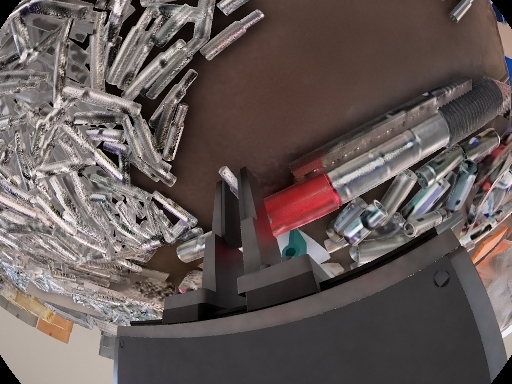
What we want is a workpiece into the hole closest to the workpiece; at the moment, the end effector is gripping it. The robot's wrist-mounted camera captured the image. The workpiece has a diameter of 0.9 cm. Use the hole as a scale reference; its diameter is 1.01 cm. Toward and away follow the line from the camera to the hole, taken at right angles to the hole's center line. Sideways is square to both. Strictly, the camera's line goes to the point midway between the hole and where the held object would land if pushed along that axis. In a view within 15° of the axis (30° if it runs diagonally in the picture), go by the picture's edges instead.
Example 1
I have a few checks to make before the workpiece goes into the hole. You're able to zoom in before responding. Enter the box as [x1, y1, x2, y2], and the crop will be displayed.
[220, 180, 320, 280]
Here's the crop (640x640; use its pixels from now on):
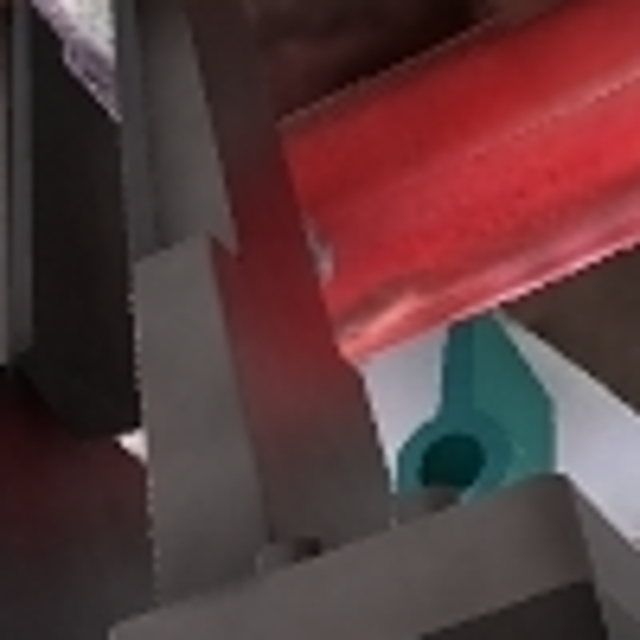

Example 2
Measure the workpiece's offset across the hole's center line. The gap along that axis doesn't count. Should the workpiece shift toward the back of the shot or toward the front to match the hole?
Toward the front

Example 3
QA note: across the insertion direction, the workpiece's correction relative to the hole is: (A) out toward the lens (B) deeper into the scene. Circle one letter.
A

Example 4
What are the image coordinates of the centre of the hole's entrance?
(451, 464)

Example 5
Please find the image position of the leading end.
(301, 271)

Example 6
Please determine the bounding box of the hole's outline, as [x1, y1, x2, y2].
[417, 432, 484, 496]

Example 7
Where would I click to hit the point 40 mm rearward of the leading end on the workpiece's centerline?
(108, 42)

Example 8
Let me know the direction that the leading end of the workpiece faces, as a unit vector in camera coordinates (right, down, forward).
[0.50, 0.64, 0.58]

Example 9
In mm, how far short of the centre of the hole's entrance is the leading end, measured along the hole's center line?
46.8 mm

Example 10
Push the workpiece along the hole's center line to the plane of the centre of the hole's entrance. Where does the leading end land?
(451, 450)
